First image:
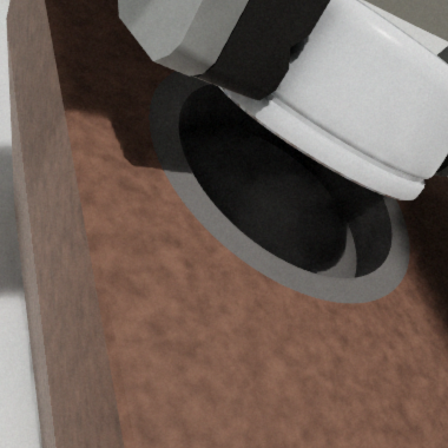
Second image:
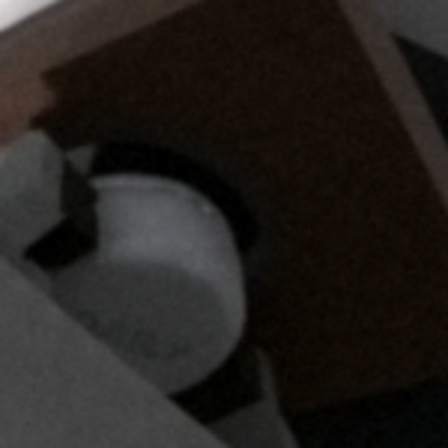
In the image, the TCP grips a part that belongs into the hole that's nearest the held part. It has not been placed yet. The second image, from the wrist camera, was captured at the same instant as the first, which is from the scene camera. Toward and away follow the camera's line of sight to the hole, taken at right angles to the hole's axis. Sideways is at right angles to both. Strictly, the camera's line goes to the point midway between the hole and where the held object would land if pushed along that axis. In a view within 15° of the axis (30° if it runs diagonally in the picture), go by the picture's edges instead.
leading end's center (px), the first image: (316, 131)
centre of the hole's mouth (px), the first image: (297, 172)
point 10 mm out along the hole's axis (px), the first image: (329, 133)
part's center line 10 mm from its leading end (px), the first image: (349, 78)
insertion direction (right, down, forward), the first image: [-0.57, 0.56, 0.61]
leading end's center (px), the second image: (124, 262)
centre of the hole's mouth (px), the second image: (139, 237)
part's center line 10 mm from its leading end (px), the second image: (129, 299)
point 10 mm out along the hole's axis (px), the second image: (127, 273)
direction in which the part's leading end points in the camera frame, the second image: [-0.08, -0.45, 0.89]
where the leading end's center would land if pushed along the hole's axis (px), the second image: (135, 228)
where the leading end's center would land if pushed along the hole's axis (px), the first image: (287, 168)
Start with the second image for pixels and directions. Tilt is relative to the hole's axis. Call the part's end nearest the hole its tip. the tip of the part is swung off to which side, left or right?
left
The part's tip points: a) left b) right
a
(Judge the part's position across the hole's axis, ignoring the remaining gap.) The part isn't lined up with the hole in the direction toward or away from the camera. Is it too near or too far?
Too near
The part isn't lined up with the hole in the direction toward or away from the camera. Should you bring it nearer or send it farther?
Farther
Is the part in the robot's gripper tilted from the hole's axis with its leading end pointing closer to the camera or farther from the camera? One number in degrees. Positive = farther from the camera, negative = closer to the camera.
+8.1
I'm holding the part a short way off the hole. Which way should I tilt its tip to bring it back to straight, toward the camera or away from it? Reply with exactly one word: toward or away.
toward
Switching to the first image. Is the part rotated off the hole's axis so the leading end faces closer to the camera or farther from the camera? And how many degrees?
16.2 degrees closer
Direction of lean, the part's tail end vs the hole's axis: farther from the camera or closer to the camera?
farther
